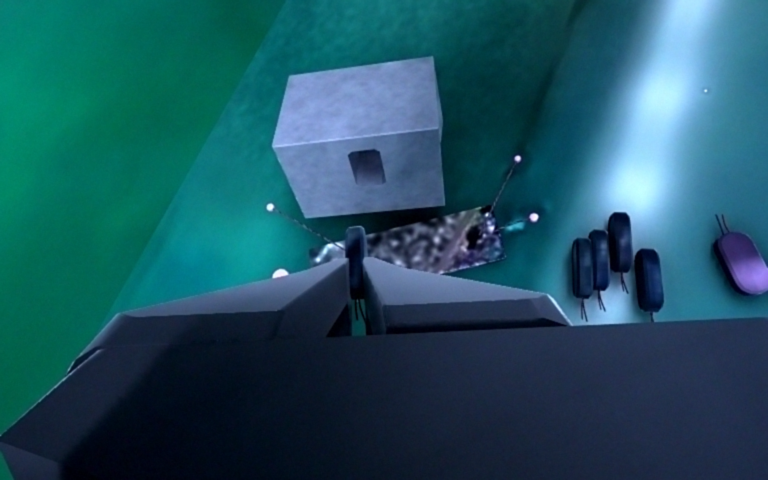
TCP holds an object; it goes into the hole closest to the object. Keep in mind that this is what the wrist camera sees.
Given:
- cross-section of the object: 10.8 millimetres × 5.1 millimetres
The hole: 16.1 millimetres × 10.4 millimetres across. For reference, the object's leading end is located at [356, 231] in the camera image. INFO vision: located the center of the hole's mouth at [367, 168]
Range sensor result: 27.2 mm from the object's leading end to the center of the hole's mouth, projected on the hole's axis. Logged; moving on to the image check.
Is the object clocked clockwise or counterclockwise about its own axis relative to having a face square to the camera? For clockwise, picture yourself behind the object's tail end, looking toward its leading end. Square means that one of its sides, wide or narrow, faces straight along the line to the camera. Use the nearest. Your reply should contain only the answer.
Counterclockwise

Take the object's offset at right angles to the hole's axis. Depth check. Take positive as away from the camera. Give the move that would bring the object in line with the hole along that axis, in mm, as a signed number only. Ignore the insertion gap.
+1.0

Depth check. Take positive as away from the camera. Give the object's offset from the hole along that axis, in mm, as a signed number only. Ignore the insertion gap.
-1.0

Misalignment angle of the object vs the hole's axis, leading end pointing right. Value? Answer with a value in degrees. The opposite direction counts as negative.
-4

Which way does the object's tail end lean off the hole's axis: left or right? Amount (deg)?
Right, 4°

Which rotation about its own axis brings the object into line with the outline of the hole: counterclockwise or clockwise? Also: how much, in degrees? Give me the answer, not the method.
Counterclockwise, 3°

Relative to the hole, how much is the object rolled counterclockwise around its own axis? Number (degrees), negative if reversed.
-3

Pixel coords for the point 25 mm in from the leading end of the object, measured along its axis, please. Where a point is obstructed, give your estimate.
[357, 307]

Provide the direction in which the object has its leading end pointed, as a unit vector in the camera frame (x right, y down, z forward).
[-0.05, -0.81, 0.59]

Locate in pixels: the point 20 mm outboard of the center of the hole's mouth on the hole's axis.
[365, 215]

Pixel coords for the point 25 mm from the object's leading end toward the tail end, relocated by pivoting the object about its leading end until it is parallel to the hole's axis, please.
[351, 307]
